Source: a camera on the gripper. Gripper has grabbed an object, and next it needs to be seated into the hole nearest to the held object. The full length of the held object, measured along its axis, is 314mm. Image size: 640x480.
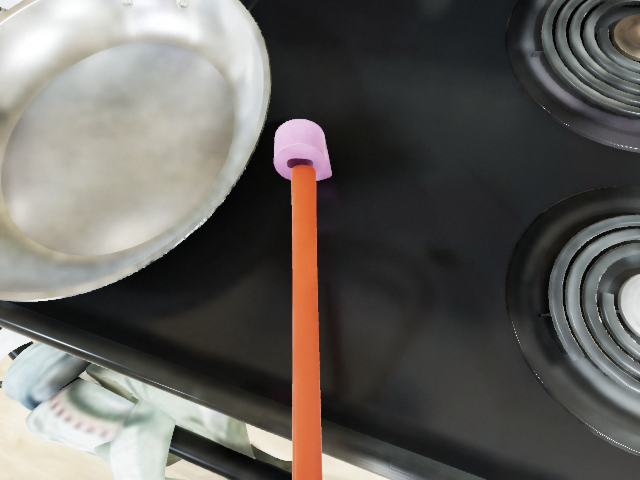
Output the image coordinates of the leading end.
[303, 166]
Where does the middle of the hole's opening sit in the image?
[300, 163]
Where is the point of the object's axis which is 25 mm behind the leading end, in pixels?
[303, 197]
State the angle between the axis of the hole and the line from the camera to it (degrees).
45.0
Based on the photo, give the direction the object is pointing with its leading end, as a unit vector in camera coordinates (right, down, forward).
[-0.03, -0.87, 0.50]
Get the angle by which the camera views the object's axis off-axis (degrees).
48.9
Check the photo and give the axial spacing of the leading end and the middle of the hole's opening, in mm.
2.8
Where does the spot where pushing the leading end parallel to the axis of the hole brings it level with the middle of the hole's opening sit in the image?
[303, 163]
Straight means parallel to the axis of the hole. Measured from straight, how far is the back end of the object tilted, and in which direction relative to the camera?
3.5°, away from the camera
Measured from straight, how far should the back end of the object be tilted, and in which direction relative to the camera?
3.5°, toward the camera
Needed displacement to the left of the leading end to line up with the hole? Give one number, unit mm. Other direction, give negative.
2.2
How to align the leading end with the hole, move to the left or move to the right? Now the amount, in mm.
2.2 mm left
